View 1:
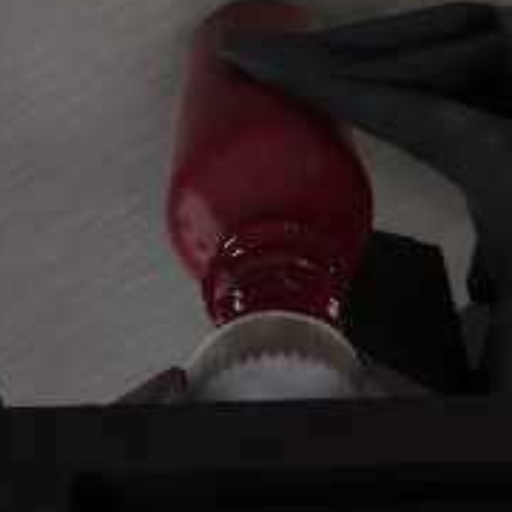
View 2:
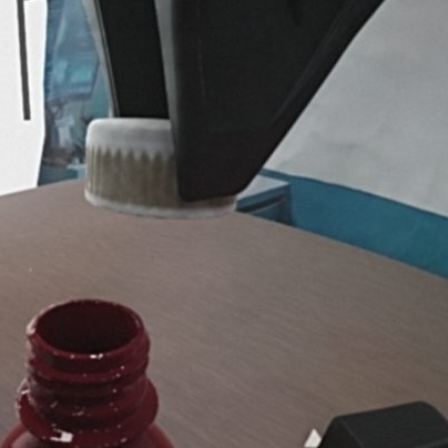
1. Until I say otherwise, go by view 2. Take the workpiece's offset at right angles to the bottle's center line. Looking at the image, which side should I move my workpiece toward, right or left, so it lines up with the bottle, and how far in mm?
Left, 14.4 mm
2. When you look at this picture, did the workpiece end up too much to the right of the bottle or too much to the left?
right
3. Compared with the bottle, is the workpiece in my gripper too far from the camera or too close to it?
It's too far from the camera.
